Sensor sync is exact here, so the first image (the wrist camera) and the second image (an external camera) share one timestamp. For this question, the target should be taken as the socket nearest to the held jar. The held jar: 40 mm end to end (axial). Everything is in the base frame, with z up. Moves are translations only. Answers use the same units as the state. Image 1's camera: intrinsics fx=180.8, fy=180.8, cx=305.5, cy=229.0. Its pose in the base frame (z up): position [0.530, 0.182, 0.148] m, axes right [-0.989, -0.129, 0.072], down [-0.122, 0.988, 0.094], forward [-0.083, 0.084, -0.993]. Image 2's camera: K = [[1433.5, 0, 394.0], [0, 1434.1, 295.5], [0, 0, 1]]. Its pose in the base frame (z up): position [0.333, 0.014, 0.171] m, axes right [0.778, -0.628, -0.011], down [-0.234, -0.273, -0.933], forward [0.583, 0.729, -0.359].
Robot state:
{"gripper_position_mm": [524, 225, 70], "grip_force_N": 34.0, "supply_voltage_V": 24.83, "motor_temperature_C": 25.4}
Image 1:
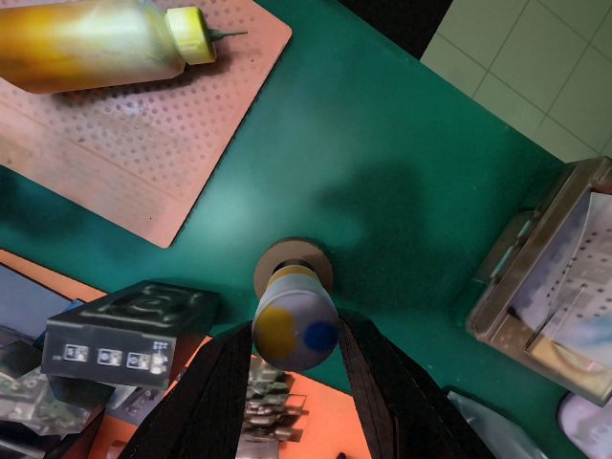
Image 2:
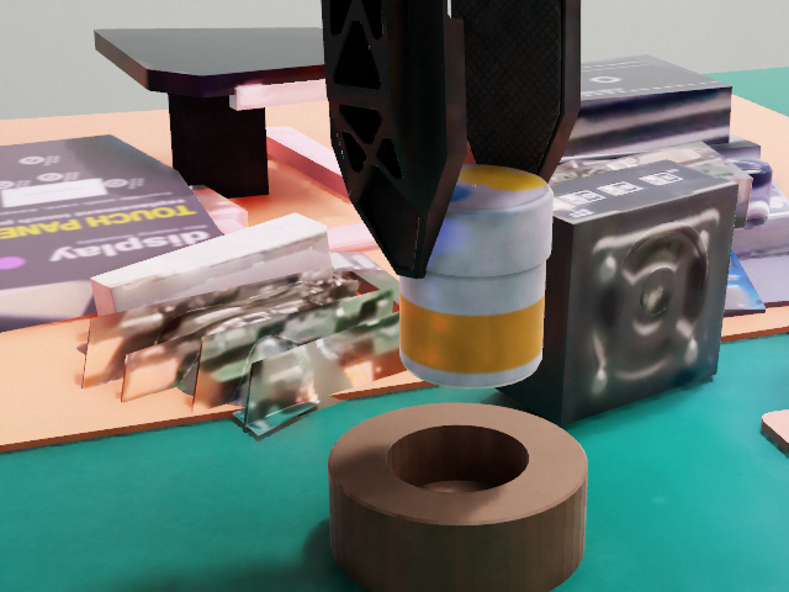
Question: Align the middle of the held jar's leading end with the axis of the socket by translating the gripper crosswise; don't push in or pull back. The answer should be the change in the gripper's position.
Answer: [0, 4, 0]
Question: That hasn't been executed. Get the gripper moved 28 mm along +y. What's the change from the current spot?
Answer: [0, 28, 0]
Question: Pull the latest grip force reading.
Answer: 34.0 N
